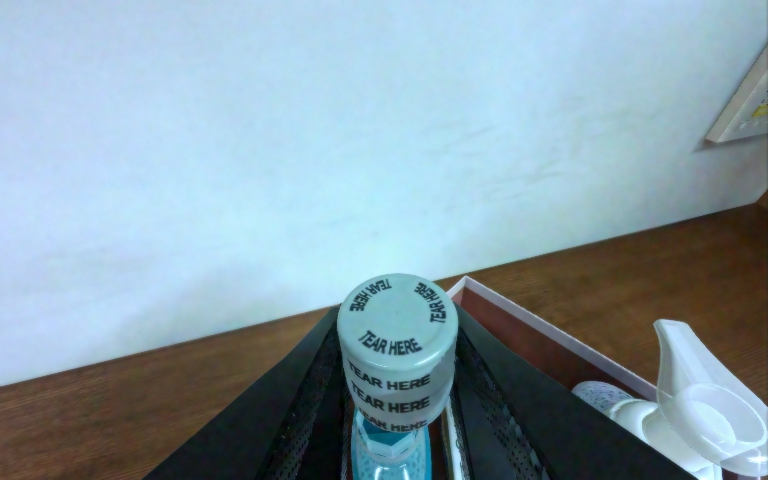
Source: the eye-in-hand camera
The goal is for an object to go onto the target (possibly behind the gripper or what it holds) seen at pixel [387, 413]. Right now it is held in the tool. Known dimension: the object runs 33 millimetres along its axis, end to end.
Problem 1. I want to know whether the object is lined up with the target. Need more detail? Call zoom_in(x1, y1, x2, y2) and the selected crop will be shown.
zoom_in(260, 240, 500, 480)
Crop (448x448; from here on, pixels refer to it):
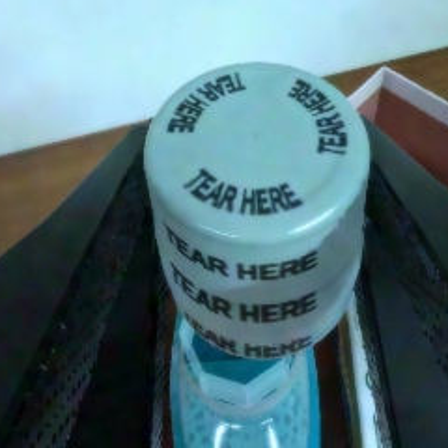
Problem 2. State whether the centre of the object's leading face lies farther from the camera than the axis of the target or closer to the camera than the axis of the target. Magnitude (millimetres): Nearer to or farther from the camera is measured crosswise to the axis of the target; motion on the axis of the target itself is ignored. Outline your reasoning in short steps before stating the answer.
Lower end at [260, 259], target at [238, 323]
Gap along the axis ≈ 39.1 mm
Pushed straight on, it lands at [263, 340]
Its miss has a component of 19.5 px closer to the camera
Scale that way ≈ 5.03 px/mm
Offset = 19.5 / 5.03 = 3.9 mm
Answer: Closer, 3.9 mm
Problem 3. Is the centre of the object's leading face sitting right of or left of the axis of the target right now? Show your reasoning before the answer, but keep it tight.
Lower end at [260, 259], target at [238, 323]
Gap along the axis ≈ 39.1 mm
Pushed straight on, it lands at [263, 340]
Its miss has a component of 24.4 px right
Scale that way ≈ 4.52 px/mm
Offset = 24.4 / 4.52 = 5.4 mm
Answer: Right
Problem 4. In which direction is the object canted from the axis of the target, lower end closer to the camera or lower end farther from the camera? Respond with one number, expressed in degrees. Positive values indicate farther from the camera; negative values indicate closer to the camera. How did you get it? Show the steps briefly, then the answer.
Lower end at [260, 259]
30 mm back along its center line: [255, 145]
If it were straight, that would be at [257, 159]
The difference has a component of 13.8 px farther from the camera
At about 6.23 px/mm, that's 13.8 / 6.23 = 2.2 mm
Its tail end leans asin(2.2 / 30) = 4° that way, so its lower end points closer to the camera
Answer: -4
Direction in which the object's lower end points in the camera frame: [0.06, 0.81, 0.59]
